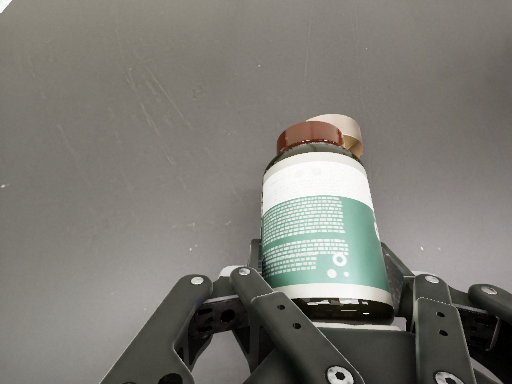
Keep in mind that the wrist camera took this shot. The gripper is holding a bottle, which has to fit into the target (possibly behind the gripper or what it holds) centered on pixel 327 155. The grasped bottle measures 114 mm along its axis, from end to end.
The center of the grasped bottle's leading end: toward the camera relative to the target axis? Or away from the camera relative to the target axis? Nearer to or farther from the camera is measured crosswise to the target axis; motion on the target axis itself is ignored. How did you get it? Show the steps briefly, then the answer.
Leading end at (309, 145), target at (327, 155)
Gap along the axis ≈ 8.1 mm
Pushed straight in, it lands at (308, 135)
Its miss has a component of 22.3 px toward the camera
Scale that way ≈ 0.81 px/mm
Offset = 22.3 / 0.81 = 27.5 mm
Answer: toward
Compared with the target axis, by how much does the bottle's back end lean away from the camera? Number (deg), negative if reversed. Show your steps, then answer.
Leading end at (309, 145)
50 mm back along its center line: (314, 209)
If it were straight, that would be at (316, 211)
The difference has a component of 2.2 px toward the camera
At about 0.68 px/mm, that's 2.2 / 0.68 = 3.2 mm
Its back end leans asin(3.2 / 50) = 4° that way, so its leading end points away from the camera
Answer: -4
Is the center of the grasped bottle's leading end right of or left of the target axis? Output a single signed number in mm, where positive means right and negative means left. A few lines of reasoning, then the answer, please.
Leading end at (309, 145), target at (327, 155)
Gap along the axis ≈ 8.1 mm
Pushed straight in, it lands at (308, 135)
Its miss has a component of 16.2 px left
Scale that way ≈ 1.39 px/mm
Offset = 16.2 / 1.39 = 11.7 mm
Answer: -11.7
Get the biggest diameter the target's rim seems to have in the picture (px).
69
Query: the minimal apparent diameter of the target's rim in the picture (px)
38
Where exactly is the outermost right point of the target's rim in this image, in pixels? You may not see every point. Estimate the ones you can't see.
(362, 150)
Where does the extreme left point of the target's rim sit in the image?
(293, 160)
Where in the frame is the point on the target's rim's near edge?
(325, 134)
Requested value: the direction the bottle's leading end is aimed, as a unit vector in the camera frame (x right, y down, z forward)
[0.04, -0.85, 0.52]
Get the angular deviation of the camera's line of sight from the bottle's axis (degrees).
50
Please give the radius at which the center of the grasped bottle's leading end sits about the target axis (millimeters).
29.8
